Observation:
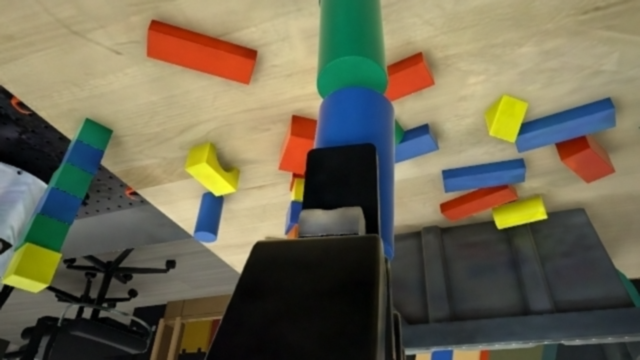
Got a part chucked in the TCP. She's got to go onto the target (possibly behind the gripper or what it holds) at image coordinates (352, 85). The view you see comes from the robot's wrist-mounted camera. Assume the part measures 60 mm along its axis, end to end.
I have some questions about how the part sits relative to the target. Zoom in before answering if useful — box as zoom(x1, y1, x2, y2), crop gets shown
zoom(280, 10, 420, 150)
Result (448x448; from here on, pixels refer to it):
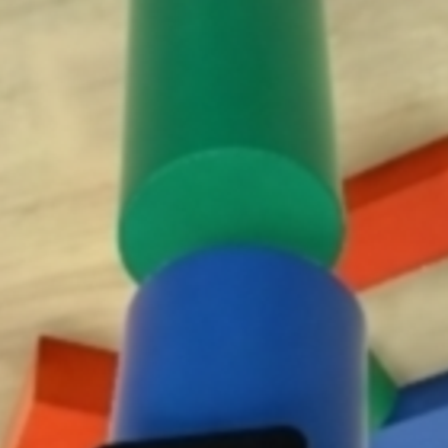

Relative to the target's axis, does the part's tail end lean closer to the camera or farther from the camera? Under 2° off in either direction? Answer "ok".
ok

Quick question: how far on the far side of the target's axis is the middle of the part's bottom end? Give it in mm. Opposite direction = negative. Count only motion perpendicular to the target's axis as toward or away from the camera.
-0.5

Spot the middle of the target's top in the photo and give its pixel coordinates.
(230, 242)

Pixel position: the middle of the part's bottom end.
(245, 332)

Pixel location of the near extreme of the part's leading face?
(244, 242)

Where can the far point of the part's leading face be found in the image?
(246, 410)

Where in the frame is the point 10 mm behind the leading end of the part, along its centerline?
(240, 394)

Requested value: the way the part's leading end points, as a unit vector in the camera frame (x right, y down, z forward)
[0.10, -0.82, 0.56]

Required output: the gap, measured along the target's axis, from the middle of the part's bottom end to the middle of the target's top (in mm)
16.5

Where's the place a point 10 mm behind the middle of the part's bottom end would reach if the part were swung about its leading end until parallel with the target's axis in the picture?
(246, 394)
